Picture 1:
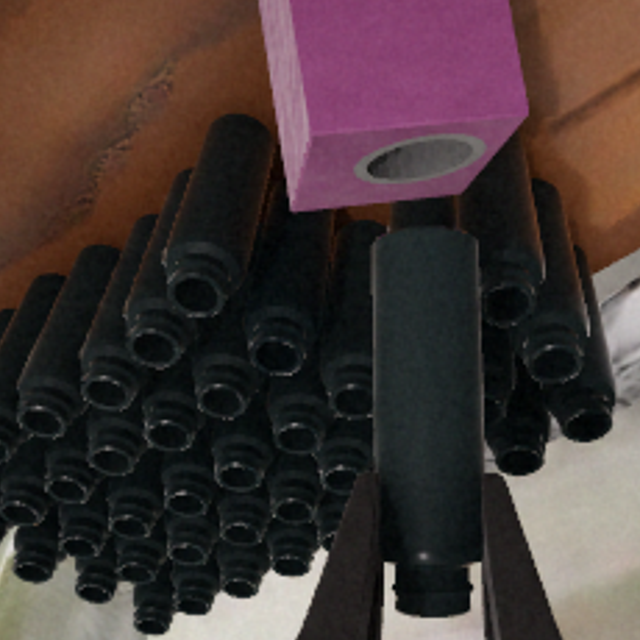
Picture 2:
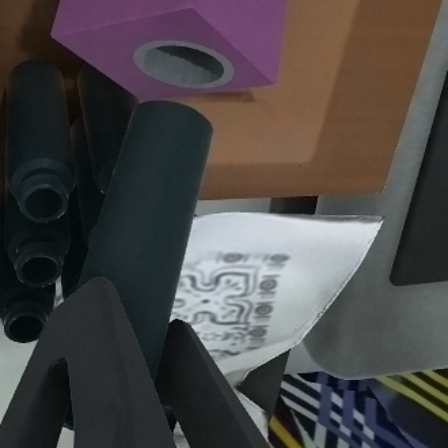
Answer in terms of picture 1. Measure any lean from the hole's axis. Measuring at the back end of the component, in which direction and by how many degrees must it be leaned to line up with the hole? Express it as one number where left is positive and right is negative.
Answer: -8°
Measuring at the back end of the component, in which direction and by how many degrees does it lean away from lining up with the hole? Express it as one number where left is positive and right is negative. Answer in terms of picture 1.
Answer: +8°
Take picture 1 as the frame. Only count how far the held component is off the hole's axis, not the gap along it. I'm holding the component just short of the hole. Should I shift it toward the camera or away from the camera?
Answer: I should shift it away from the camera.
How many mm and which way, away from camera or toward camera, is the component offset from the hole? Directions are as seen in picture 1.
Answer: 2 mm toward the camera.
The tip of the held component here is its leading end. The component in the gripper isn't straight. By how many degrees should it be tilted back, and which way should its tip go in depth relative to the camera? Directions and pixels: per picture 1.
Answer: 4°, tip toward the camera
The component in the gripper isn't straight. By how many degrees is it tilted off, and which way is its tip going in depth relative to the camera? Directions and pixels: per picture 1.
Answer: 4°, tip away from the camera
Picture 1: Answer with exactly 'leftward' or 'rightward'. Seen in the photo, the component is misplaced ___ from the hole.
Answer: leftward
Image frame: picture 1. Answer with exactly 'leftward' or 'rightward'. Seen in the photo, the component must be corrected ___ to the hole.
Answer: rightward
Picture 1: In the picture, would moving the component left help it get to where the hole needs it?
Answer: No
